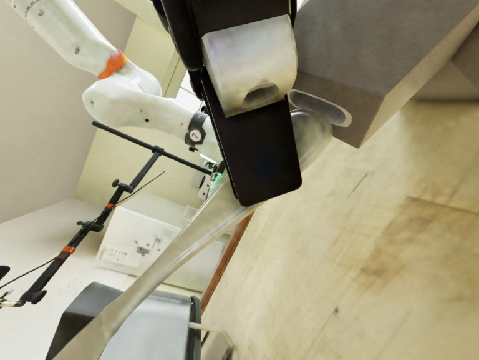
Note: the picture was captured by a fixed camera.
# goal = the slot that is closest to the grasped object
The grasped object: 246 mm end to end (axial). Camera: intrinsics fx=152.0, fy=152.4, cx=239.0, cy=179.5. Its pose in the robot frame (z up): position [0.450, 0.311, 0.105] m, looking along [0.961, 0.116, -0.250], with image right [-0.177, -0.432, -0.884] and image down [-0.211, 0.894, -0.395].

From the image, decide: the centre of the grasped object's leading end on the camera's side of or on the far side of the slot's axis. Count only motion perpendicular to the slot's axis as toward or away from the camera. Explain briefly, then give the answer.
Leading end at (317, 114), slot at (314, 106)
Gap along the axis ≈ 5.8 mm
Pushed straight in, it lands at (328, 103)
Its miss has a component of 12.1 px towards the camera
Scale that way ≈ 1.73 px/mm
Offset = 12.1 / 1.73 = 7.0 mm
Answer: camera's side

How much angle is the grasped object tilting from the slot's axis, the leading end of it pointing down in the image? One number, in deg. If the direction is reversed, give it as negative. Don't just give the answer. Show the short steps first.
Leading end at (317, 114)
50 mm back along its center line: (226, 206)
If it were straight, that would be at (225, 206)
The difference has a component of 1.0 px down in the image
At about 2.56 px/mm, that's 1.0 / 2.56 = 0.4 mm
Its back end leans asin(0.4 / 50) = 0° that way
Answer: 0

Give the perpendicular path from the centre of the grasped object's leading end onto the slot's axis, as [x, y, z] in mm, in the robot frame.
[7.6, -0.3, 0.8]

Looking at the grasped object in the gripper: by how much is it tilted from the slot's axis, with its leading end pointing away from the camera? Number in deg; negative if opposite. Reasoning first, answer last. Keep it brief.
If it were straight, the grasped object would be seen about 58° from end-on
It's seen about 58° from end-on
Its back end leans 58 - 58 = 0°
Answer: 0

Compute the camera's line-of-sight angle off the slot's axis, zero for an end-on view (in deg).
57°

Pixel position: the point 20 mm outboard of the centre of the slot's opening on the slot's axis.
(280, 140)
